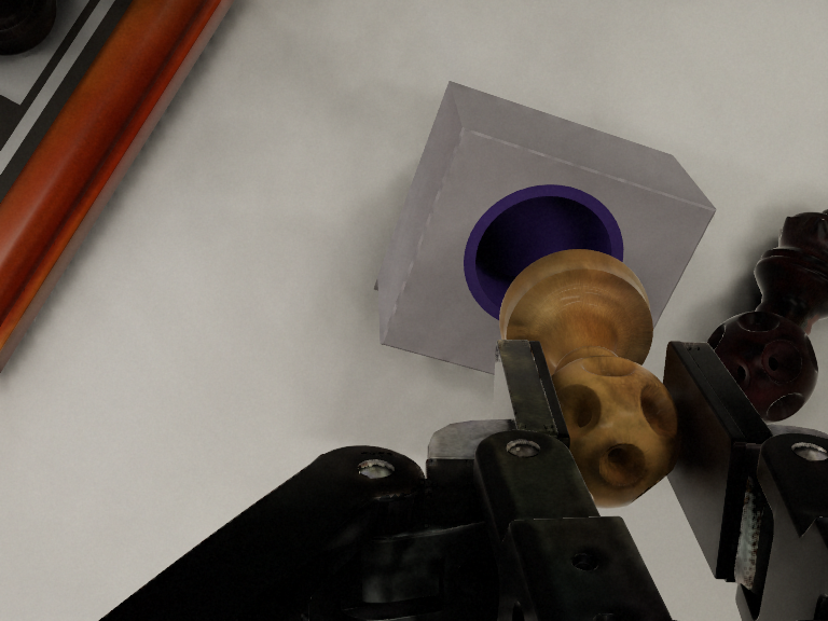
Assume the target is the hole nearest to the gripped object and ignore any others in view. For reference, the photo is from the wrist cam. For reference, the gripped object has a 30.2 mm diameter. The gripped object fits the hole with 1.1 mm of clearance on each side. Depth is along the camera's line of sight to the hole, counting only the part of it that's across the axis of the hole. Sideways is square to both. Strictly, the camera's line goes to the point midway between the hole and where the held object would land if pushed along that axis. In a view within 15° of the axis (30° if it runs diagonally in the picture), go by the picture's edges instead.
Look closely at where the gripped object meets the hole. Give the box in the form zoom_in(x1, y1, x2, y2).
zoom_in(270, 40, 760, 530)
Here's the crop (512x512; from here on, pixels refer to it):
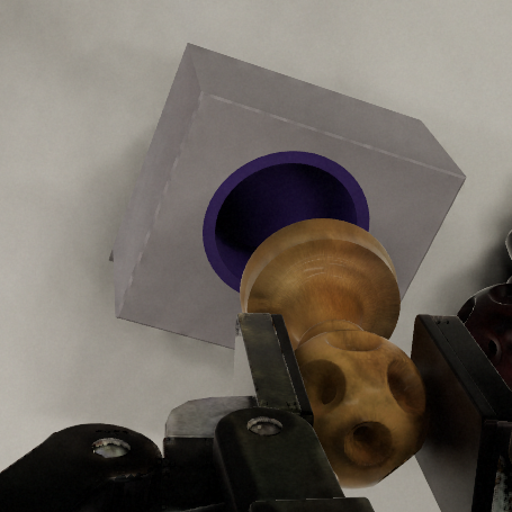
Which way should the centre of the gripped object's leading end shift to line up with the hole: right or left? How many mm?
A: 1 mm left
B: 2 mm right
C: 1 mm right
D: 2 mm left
D
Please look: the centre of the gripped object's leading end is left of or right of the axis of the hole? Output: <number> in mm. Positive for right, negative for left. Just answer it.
+2
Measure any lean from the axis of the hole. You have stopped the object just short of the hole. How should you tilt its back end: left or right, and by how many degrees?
Right, 2°
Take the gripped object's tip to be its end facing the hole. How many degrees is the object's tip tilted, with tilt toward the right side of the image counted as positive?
2°
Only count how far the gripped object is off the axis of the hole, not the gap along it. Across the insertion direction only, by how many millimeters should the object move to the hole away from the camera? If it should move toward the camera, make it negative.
+4 mm
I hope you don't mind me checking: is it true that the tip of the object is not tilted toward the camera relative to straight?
Yes
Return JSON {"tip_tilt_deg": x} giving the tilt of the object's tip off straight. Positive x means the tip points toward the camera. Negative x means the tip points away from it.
{"tip_tilt_deg": -5}
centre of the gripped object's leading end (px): [317, 288]
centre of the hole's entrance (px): [286, 229]
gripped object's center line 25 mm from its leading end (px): [336, 350]
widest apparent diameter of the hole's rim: 144 px
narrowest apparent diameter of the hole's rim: 126 px
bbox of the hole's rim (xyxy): [215, 163, 357, 291]
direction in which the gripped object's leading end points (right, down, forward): [0.01, -0.42, 0.91]
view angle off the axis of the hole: 28 deg
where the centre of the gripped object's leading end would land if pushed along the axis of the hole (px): [287, 211]
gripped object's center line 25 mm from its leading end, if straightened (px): [344, 358]
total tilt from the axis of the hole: 5 deg
